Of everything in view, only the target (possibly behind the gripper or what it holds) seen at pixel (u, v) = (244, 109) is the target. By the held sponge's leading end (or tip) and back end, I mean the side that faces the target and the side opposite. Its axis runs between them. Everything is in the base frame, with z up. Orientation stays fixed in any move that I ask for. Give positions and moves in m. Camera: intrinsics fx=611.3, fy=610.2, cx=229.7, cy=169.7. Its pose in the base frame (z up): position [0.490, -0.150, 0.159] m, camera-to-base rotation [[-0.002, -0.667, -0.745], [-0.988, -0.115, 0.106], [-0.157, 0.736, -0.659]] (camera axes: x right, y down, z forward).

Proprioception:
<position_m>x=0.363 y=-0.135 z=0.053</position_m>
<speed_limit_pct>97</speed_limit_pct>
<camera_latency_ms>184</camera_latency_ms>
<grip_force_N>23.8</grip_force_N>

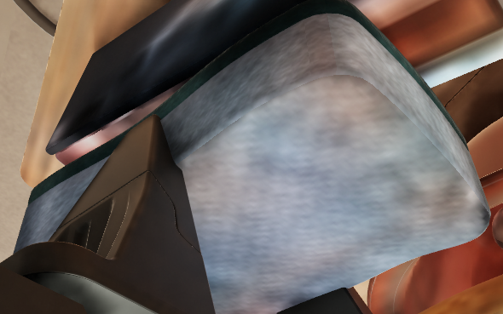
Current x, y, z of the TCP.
x=0.363 y=-0.135 z=0.053
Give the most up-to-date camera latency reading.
184 ms
